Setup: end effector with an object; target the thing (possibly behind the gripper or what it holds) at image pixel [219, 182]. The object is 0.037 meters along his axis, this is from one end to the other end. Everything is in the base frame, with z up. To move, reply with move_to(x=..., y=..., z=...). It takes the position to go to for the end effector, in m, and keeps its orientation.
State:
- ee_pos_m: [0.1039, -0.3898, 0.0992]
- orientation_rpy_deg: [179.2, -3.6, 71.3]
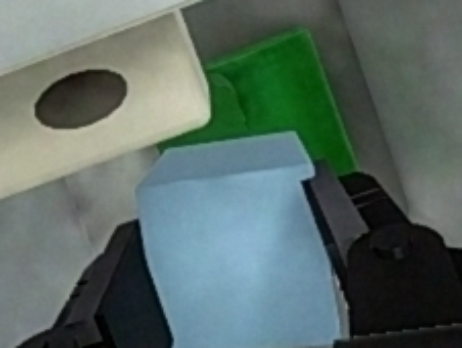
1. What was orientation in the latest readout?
[179.2, -3.6, 71.3]
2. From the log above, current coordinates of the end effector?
[0.1039, -0.3898, 0.0992]
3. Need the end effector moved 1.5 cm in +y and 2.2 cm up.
move_to(x=0.1039, y=-0.3748, z=0.1212)
